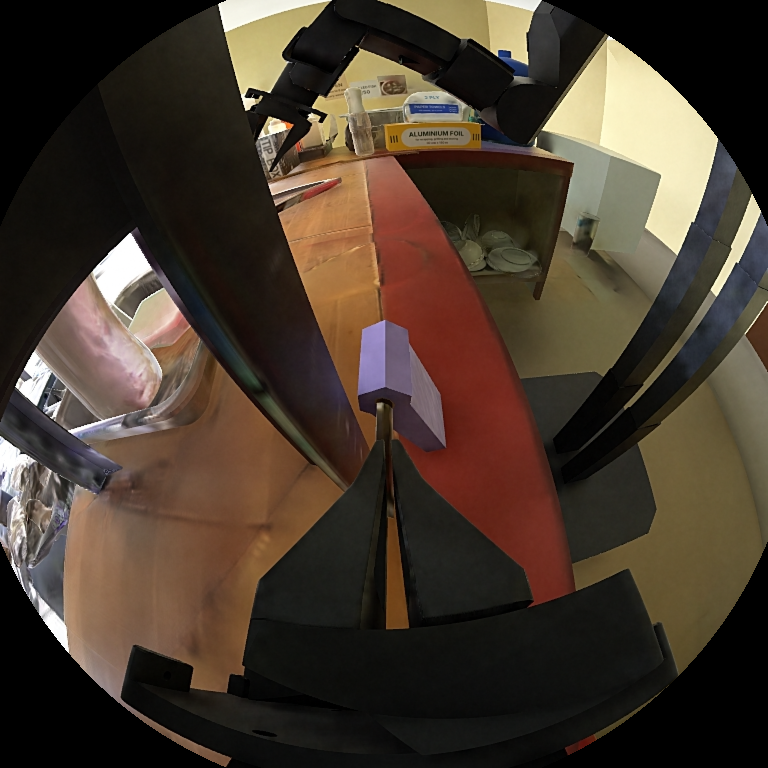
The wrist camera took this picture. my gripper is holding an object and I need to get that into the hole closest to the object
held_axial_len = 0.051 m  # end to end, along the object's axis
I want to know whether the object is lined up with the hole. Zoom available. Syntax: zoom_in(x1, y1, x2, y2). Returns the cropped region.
zoom_in(320, 360, 420, 460)
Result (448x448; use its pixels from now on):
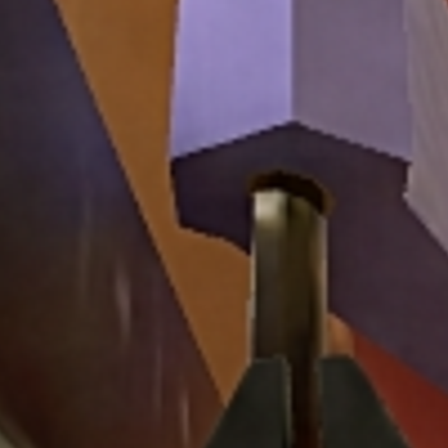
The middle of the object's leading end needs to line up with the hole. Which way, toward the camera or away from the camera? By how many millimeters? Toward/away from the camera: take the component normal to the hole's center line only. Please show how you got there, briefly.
Leading end at [288, 208], hole at [289, 195]
Gap along the axis ≈ 2.8 mm
Pushed straight in, it lands at [289, 185]
Its miss has a component of 10.5 px toward the camera
Scale that way ≈ 4.97 px/mm
Offset = 10.5 / 4.97 = 2.1 mm
Answer: Away, 2.1 mm
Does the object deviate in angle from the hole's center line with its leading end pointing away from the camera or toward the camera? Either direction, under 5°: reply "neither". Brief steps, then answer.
Leading end at [288, 208]
10 mm back along its center line: [288, 294]
If it were straight, that would be at [288, 296]
The difference has a component of 1.4 px toward the camera
At about 4.52 px/mm, that's 1.4 / 4.52 = 0.3 mm
Its tail end leans asin(0.3 / 10) = 2° that way, so its leading end points away from the camera
Answer: neither
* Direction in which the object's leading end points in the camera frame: [0.00, -0.80, 0.60]
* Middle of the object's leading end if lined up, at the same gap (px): [289, 218]
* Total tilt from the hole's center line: 2°
